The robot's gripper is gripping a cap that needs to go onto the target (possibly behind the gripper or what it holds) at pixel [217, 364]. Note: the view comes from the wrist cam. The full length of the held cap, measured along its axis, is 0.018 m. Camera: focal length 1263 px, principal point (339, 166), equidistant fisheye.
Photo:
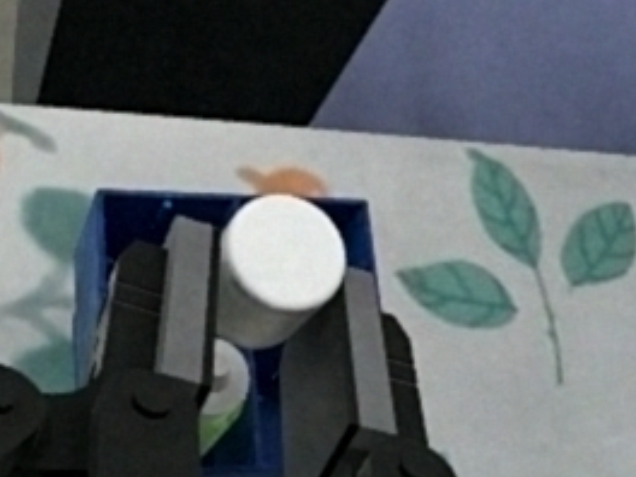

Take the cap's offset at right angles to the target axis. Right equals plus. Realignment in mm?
4 mm
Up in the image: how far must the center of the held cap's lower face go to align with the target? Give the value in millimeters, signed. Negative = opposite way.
1
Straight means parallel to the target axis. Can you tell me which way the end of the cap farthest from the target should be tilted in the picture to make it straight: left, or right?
Left
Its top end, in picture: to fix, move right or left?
left
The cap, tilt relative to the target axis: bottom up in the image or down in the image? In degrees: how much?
up, 1.8°
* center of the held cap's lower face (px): (249, 293)
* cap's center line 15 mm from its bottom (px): (280, 258)
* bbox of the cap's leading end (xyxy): [193, 240, 304, 348]
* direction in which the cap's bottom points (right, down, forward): [-0.36, 0.42, 0.83]
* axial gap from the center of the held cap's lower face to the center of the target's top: 36 mm
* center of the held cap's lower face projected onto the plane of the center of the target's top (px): (197, 369)
